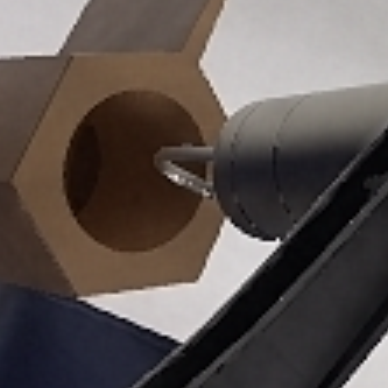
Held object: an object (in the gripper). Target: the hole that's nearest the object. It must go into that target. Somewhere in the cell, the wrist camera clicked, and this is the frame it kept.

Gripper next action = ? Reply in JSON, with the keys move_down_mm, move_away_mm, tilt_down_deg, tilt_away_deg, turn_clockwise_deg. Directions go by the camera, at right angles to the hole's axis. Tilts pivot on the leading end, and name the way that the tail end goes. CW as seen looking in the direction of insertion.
{"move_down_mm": -0.5, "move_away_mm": 0.0, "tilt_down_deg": 6, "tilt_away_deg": -4, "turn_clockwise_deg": 0}

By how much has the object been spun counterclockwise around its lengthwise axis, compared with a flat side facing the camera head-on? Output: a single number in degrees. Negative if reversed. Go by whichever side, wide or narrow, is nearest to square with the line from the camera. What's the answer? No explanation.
-29
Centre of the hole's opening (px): (137, 170)
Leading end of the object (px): (178, 177)
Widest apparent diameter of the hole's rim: 165 px
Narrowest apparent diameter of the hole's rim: 143 px
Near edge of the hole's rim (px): (63, 164)
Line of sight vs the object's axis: 34°
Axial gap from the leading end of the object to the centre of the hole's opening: 10.1 mm
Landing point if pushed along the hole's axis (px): (137, 174)
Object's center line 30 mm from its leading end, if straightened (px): (324, 189)
